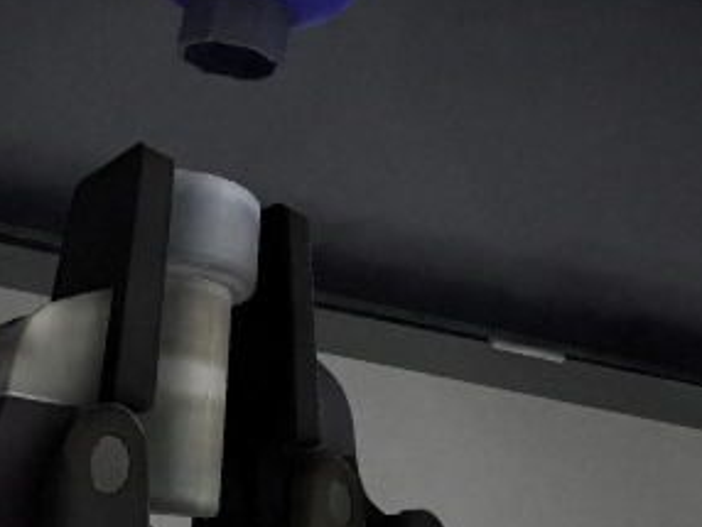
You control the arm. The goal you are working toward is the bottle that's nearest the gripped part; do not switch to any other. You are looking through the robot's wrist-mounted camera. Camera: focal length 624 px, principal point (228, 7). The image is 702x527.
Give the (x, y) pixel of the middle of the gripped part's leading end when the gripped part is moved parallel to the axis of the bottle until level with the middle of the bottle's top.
(213, 62)
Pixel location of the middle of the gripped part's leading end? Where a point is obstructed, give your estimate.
(184, 203)
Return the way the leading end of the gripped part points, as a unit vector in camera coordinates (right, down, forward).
[0.06, -0.75, 0.65]
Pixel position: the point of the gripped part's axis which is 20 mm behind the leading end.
(171, 317)
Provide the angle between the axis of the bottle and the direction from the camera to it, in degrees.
70°
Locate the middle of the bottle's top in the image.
(228, 61)
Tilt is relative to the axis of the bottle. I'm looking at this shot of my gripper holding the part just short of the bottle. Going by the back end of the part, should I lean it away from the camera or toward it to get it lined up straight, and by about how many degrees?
Away from the camera, 16°
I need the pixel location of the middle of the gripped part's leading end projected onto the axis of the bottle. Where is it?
(200, 205)
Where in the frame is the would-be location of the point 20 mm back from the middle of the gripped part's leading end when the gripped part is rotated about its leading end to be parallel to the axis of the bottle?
(160, 319)
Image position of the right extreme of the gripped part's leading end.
(260, 212)
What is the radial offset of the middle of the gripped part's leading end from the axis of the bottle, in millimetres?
3.7 mm
